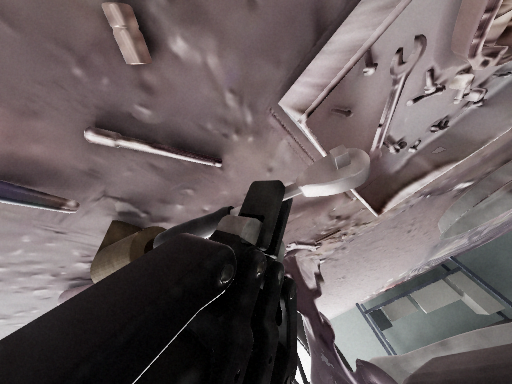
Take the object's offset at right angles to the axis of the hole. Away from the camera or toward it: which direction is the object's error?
Toward the camera.
